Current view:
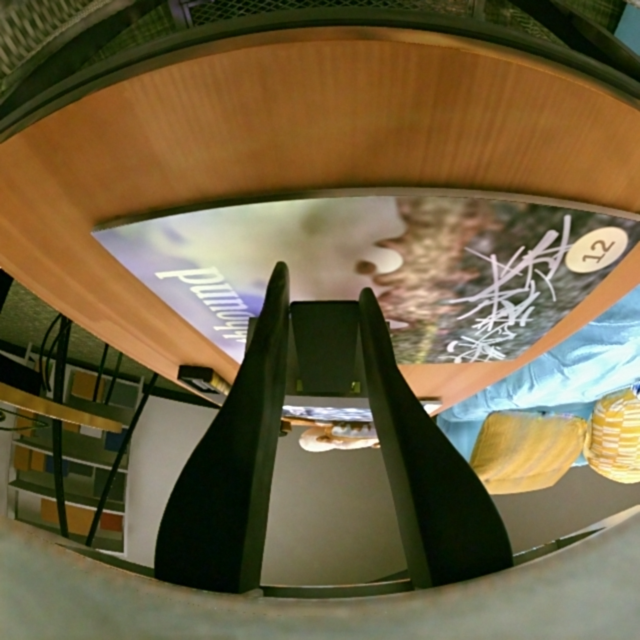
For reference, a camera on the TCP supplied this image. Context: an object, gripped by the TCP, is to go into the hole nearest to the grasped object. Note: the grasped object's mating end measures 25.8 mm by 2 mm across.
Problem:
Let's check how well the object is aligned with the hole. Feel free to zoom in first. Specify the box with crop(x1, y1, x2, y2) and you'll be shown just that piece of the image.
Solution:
crop(240, 250, 400, 410)
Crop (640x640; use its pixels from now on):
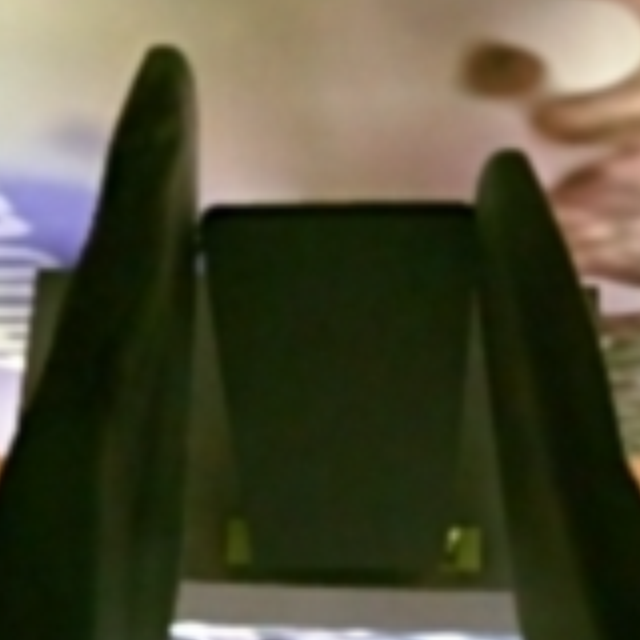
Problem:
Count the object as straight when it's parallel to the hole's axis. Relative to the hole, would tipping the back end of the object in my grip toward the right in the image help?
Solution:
Yes
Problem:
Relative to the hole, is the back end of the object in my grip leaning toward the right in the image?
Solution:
No
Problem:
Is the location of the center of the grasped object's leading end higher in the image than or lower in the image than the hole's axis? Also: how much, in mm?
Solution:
3.8 mm lower
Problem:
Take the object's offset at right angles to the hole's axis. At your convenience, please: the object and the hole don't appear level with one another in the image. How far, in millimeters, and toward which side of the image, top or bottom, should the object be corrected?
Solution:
Toward the top, 3.8 mm
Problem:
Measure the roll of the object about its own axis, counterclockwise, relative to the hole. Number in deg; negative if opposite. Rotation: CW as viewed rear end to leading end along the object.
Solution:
2
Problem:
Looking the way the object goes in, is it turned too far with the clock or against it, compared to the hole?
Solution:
Against it
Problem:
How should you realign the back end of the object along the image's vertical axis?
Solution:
Tilt it down
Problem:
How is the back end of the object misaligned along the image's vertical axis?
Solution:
Tilted up
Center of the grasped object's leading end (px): (351, 562)
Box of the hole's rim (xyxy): [249, 524, 457, 566]
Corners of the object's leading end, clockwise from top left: (255, 556), (447, 553), (447, 566), (255, 569)
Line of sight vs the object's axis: 28 degrees
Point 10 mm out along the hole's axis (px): (355, 529)
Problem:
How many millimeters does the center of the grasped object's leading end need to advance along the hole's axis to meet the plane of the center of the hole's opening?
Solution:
Hard to tell from nearly end-on: about 0 to 15 mm. A look from the side would help.
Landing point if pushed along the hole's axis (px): (350, 572)
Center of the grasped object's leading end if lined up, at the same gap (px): (354, 534)
